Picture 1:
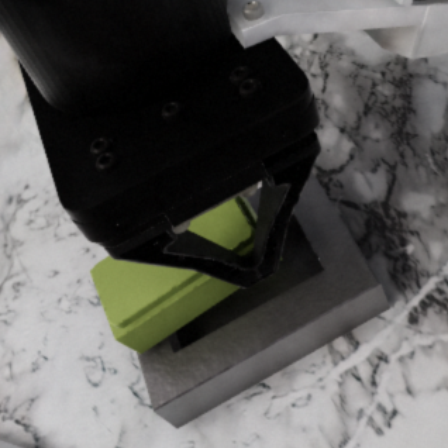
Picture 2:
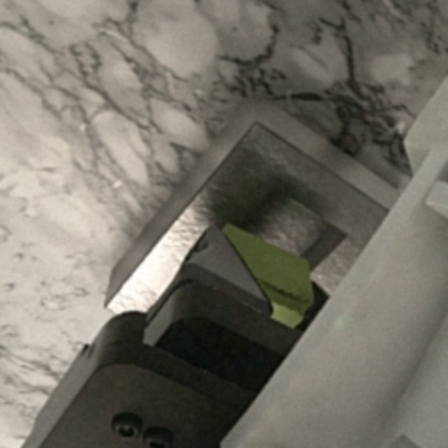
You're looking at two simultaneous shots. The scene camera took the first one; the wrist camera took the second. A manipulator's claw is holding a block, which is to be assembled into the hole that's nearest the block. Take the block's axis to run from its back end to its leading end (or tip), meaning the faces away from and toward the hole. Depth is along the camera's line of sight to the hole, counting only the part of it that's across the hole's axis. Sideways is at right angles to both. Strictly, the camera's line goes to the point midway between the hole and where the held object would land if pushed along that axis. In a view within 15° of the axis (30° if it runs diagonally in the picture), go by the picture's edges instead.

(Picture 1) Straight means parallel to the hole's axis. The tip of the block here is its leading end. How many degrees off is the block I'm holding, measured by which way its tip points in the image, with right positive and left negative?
5.3°
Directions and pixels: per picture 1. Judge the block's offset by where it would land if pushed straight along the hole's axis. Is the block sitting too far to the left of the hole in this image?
Yes
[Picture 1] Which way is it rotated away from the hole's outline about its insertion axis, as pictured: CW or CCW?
CCW
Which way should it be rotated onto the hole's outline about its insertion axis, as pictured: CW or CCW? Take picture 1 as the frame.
CW
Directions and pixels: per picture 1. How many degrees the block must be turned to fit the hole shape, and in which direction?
3.1° clockwise
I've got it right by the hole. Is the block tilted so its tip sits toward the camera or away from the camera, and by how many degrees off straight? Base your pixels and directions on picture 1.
Tip away from the camera, 3.5°
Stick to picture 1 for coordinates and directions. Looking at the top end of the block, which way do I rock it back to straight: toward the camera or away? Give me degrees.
Away from the camera, 3.5°
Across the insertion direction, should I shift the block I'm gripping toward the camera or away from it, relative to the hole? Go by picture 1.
I should shift it toward the camera.
